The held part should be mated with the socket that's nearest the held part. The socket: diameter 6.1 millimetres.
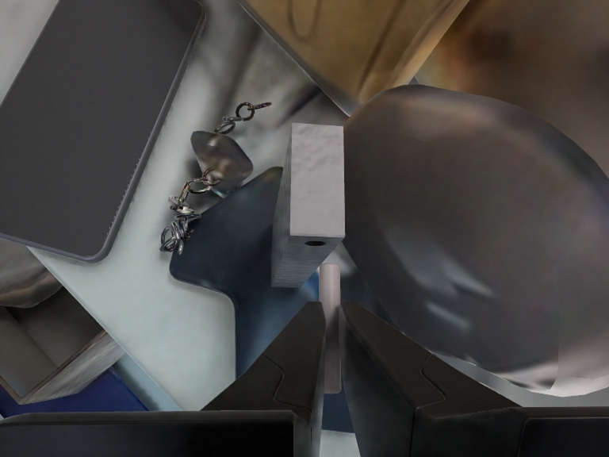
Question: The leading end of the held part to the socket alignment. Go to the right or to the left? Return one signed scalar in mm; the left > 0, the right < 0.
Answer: +4
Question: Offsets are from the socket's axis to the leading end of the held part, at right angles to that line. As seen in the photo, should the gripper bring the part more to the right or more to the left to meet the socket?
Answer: It should bring it more to the left.
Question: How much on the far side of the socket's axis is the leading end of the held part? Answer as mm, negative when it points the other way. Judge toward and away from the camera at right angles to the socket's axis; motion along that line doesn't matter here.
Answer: -2
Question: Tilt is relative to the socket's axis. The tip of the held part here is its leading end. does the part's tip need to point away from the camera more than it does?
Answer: yes
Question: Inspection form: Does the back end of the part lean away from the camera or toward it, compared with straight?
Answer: The back end leans 4° away from the camera.
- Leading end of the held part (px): (329, 263)
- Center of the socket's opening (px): (315, 243)
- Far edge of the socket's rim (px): (315, 246)
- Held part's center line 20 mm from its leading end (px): (329, 340)
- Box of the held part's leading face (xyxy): [319, 262, 339, 264]
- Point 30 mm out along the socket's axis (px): (315, 355)
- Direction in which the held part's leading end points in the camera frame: [0.01, -0.98, 0.19]
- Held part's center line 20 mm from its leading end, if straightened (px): (330, 340)
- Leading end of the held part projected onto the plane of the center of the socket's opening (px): (329, 241)
